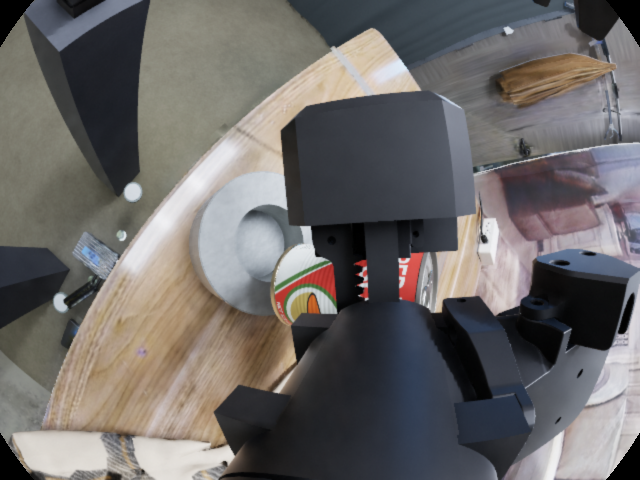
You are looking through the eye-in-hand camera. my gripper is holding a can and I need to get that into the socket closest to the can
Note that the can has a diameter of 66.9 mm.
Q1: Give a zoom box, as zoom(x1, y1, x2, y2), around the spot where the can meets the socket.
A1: zoom(200, 130, 540, 470)
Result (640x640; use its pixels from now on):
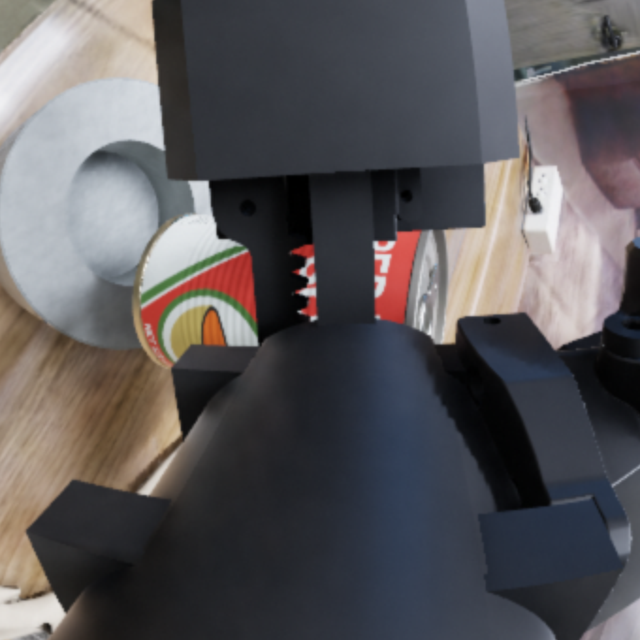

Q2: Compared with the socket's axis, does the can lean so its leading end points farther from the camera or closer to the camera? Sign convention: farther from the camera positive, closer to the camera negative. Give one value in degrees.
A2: -19

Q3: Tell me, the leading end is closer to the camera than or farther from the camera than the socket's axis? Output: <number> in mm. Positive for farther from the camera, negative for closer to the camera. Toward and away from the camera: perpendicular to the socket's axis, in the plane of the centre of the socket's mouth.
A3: +13.5

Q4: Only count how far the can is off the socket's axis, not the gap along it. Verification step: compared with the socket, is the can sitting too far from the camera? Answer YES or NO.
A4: YES

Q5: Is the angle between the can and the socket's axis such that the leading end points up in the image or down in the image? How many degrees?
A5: up, 1°

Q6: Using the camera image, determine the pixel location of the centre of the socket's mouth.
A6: x=134, y=212

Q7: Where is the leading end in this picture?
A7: x=187, y=292

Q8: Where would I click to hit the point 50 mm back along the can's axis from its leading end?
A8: x=294, y=306

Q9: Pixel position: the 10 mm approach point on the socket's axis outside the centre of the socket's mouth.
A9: x=144, y=211

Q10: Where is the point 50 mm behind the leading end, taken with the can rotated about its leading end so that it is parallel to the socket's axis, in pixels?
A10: x=267, y=306

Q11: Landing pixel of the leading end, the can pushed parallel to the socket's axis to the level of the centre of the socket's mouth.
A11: x=154, y=285

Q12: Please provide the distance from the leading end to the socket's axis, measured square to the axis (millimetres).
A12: 36.0 mm
